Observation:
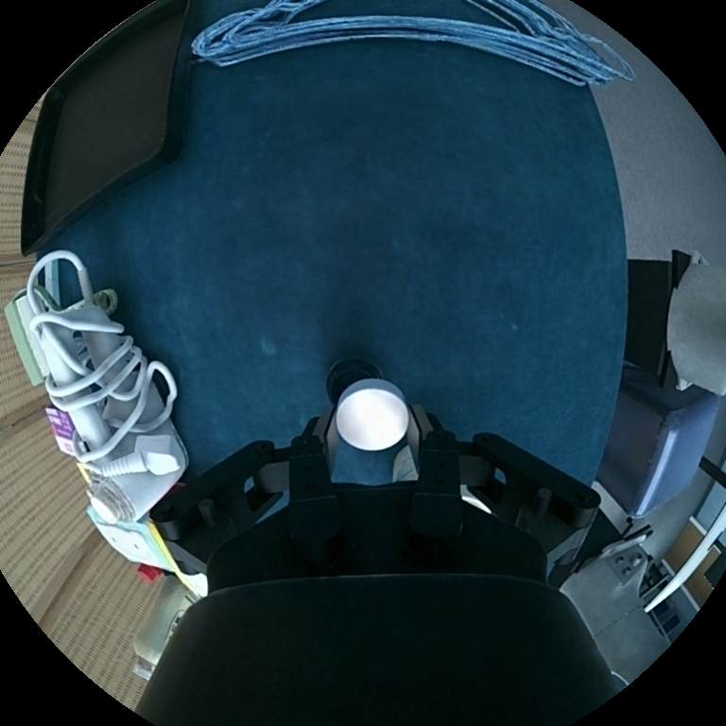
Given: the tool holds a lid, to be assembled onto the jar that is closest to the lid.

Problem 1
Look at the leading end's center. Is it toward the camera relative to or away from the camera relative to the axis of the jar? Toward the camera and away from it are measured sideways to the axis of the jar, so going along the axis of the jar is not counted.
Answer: toward

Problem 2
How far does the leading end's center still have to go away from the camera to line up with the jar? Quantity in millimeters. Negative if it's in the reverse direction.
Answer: +4.0

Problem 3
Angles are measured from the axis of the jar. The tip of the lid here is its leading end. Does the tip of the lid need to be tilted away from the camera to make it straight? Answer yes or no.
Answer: yes

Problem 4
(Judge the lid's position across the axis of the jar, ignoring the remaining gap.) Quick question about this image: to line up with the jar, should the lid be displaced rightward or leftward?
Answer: It should be displaced leftward.

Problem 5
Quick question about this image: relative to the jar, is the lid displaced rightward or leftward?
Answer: It's displaced rightward.
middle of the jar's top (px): x=353, y=393
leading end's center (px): x=372, y=410
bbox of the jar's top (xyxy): [328, 368, 379, 416]
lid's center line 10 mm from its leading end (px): x=372, y=419
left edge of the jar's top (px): x=327, y=391
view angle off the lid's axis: 30°
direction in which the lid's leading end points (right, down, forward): [0.01, -0.35, 0.94]
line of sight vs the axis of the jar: 23°
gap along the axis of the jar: 33.7 mm
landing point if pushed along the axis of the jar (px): x=371, y=388
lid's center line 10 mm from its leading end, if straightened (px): x=372, y=418
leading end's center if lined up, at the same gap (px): x=351, y=415
